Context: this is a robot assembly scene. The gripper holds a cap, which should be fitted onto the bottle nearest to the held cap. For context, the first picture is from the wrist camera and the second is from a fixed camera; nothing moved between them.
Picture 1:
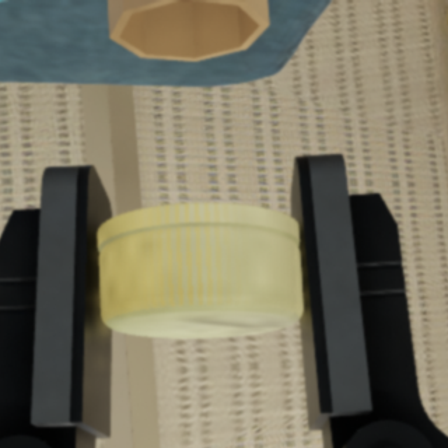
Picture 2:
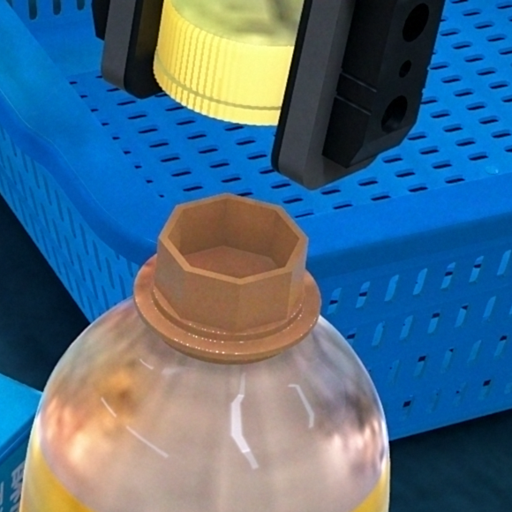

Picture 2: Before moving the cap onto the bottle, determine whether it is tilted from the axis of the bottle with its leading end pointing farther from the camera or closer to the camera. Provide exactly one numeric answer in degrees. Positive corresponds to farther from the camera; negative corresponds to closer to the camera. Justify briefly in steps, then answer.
If it were straight, the cap would be seen about 56° from end-on
It's seen about 61° from end-on
Its back end leans 61 - 56 = 5° farther from the camera, so its leading end points closer to the camera
Answer: -5
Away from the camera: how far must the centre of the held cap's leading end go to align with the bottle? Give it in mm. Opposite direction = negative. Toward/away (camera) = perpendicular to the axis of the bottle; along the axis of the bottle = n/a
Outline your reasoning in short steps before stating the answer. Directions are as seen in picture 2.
Picture 2: leading end at (247,78), bottle at (233,237)
Picture 1: leading end at (199,232), bottle at (189,31)
Let g be the gap along the axis, d the offset away from picture 2's camera, and s the offset to the right in picture 2
s ≈ -0.2 mm
In picture 2 it looks 25.6 mm out along the axis: 0.8 g + 0.6 d = 25.6
In picture 1 it looks 29.2 mm out along the axis: 0.92 g - 0.31 d - 0.26 s = 29.2
Solving: g = 31.8 mm, d = 0.3 mm
Answer: -0.3
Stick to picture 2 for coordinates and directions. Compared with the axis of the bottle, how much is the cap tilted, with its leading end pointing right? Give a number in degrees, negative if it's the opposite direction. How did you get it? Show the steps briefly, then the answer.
Leading end at (247,78)
10 mm back along its center line: (255,23)
If it were straight, that would be at (252,25)
The difference has a component of 2.3 px right
At about 6.3 px/mm, that's 2.3 / 6.3 = 0.4 mm
Its back end leans asin(0.4 / 10) = 2° that way, so its leading end points left
Answer: -2
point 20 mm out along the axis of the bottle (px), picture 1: (196,155)
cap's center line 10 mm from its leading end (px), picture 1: (200,297)
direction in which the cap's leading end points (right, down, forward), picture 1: [-0.03, -0.97, 0.24]
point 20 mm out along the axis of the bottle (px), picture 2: (243,139)
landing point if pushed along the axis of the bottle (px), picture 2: (232,236)
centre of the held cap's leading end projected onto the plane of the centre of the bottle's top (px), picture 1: (187,32)
